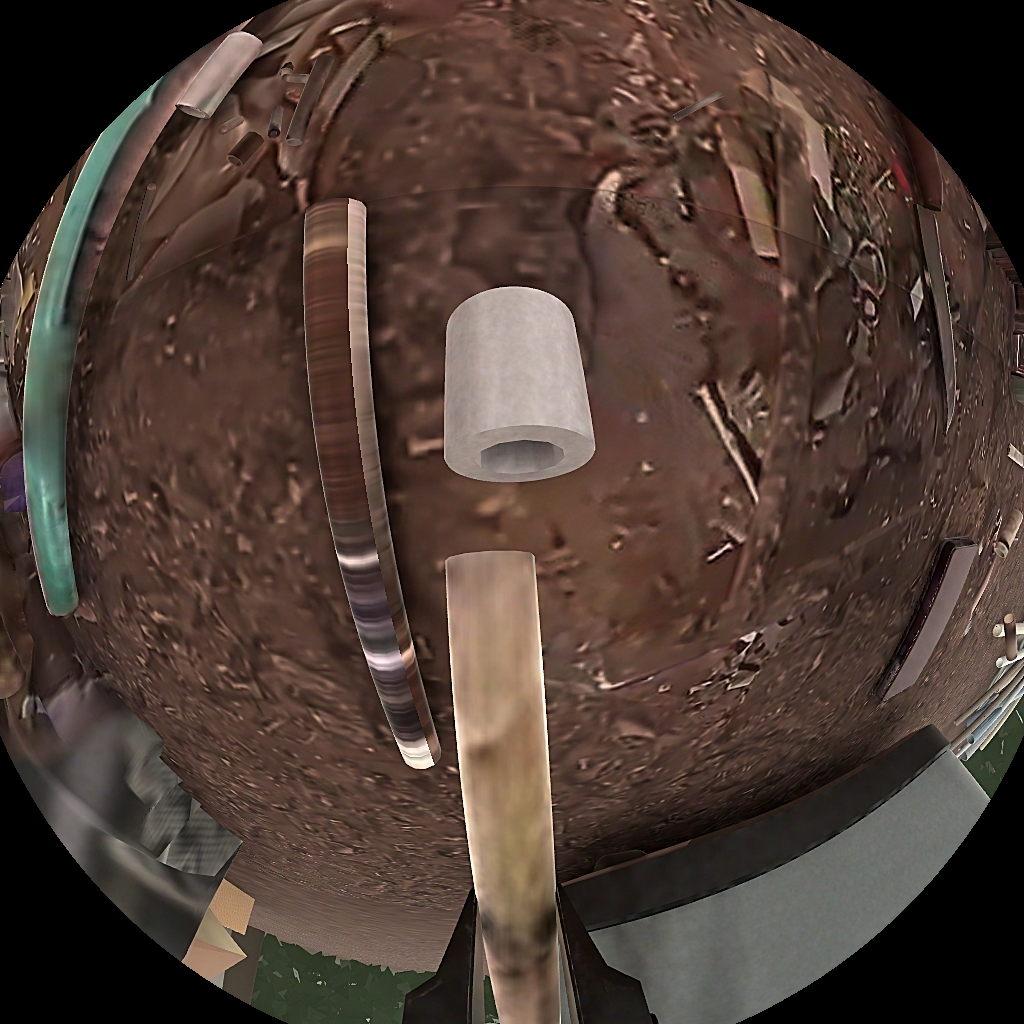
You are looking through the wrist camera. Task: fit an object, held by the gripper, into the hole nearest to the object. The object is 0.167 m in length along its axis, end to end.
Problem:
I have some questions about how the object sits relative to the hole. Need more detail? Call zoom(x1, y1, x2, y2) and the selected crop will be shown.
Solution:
zoom(190, 270, 780, 860)
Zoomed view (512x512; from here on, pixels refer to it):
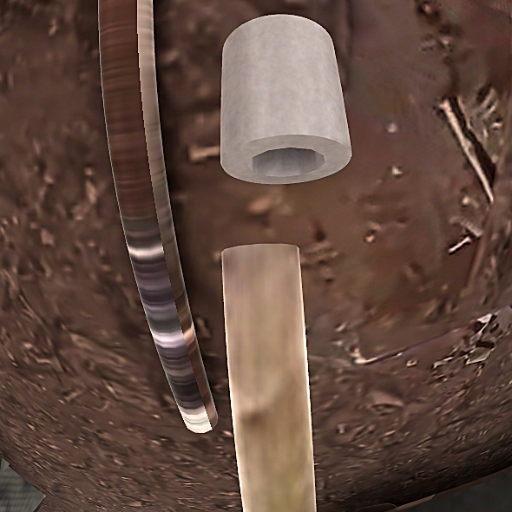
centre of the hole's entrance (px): [286, 163]
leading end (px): [260, 250]
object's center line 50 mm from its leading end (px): [274, 451]
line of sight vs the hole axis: 68°
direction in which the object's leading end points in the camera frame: [-0.07, -0.96, 0.27]
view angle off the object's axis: 81°
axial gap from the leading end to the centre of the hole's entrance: 21 mm
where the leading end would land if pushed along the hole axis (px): [256, 166]
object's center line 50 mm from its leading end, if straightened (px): [273, 448]
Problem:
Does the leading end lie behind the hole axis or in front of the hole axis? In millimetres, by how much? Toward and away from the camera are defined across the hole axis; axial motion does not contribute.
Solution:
behind, 1 mm
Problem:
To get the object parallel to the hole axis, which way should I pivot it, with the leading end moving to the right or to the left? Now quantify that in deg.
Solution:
0°
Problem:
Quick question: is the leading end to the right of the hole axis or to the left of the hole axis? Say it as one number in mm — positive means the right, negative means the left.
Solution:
-8
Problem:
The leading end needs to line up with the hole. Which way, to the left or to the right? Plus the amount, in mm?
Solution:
right, 8 mm
